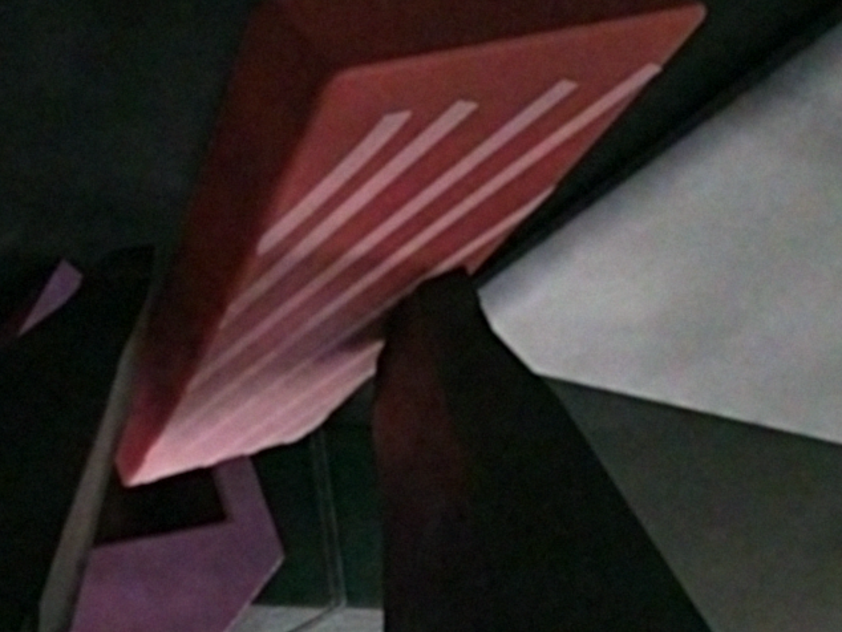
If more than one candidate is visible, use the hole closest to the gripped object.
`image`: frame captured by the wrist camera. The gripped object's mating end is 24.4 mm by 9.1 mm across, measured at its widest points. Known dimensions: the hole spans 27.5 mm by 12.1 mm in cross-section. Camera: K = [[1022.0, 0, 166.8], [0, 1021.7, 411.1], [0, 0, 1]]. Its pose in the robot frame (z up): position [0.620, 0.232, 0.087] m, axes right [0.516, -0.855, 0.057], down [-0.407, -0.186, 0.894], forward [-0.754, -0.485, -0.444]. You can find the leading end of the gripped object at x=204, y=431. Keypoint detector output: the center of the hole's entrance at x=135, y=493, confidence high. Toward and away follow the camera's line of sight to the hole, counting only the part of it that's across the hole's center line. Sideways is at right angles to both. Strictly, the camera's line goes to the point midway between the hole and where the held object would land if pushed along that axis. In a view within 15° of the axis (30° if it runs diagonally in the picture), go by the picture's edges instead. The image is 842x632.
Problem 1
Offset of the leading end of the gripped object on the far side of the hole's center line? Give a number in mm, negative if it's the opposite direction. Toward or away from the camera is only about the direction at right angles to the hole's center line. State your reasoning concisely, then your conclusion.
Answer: Leading end at x=204, y=431, hole at x=135, y=493
Gap along the axis ≈ 14.7 mm
Pushed straight in, it lands at x=145, y=473
Its miss has a component of 19.4 px further from the camera
Scale that way ≈ 5.87 px/mm
Offset = 19.4 / 5.87 = 3.3 mm
Answer: +3.3
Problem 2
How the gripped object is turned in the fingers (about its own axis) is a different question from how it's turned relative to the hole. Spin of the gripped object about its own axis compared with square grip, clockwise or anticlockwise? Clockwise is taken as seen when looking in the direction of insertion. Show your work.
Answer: Across its leading end, its midline runs from x=193, y=400 to x=215, y=463
Square in the fingers, that would run from x=208, y=400 to x=199, y=464
So it's rolled about 26° anticlockwise
Answer: Anticlockwise
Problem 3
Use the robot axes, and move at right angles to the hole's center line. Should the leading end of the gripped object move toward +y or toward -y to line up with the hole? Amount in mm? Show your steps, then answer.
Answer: Move toward the bottom of the picture ≈ 1.3 mm, along [0.00, -0.63, 0.78]
Move further from the camera ≈ -3.3 mm, along [0.00, -0.78, -0.63]
y: 1.3 × -0.63 + -3.3 × -0.78 = 1.8 mm
Answer: +y, 1.8 mm
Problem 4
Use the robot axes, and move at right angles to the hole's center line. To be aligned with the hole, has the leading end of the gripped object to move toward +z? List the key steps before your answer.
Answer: Move toward the bottom of the picture ≈ 1.3 mm, along [0.00, -0.63, 0.78]
Move further from the camera ≈ -3.3 mm, along [0.00, -0.78, -0.63]
z: 1.3 × 0.78 + -3.3 × -0.63 = 3.1 mm
Answer: Yes
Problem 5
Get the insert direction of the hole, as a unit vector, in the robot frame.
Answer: [-1.00, 0.00, 0.00]
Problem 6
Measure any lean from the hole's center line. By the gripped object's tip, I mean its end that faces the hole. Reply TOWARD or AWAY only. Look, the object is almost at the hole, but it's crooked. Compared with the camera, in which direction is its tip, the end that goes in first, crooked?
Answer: AWAY
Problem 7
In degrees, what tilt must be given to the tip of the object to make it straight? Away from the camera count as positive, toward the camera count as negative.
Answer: -22°
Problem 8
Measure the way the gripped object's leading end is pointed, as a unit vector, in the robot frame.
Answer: [-0.92, -0.37, -0.14]
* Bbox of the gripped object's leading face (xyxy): [101, 377, 303, 489]
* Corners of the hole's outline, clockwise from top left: x=34, y=462, x=201, y=442, x=228, y=521, x=59, y=552
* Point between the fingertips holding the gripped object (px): x=278, y=267
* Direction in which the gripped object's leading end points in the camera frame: [-0.17, 0.32, 0.93]
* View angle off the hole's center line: 37°
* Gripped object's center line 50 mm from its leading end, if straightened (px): x=509, y=211
